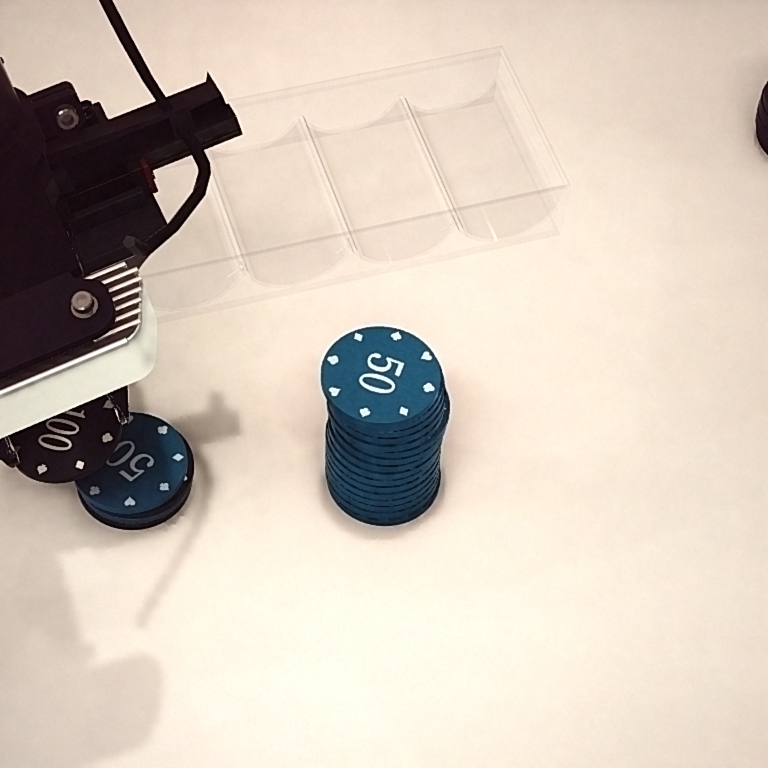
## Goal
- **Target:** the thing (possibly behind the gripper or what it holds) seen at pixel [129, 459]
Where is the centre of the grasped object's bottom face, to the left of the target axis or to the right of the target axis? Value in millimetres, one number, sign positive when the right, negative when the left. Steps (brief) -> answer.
Lower end at [64, 431], target at [129, 459]
Gap along the axis ≈ 17.0 mm
Pushed straight on, it lands at [68, 460]
Its miss has a component of 59.7 px to the left
Scale that way ≈ 3.06 px/mm
Offset = 59.7 / 3.06 = 19.5 mm
Answer: -19.5
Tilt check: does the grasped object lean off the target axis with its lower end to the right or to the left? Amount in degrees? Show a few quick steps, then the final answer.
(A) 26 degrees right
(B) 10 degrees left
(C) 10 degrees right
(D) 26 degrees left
Lower end at [64, 431]
10 mm back along its center line: [56, 415]
If it were straight, that would be at [61, 413]
The difference has a component of 5.6 px to the left
At about 3.18 px/mm, that's 5.6 / 3.18 = 1.8 mm
Its tail end leans asin(1.8 / 10) = 10° that way, so its lower end points to the right
Answer: C
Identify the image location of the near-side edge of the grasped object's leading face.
[70, 481]
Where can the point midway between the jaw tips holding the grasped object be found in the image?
[64, 432]
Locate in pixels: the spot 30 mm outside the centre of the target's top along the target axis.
[123, 407]
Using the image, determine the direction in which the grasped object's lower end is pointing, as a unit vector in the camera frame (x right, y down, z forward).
[0.12, 0.53, 0.84]
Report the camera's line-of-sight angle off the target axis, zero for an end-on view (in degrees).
34
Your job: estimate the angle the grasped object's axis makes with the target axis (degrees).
10
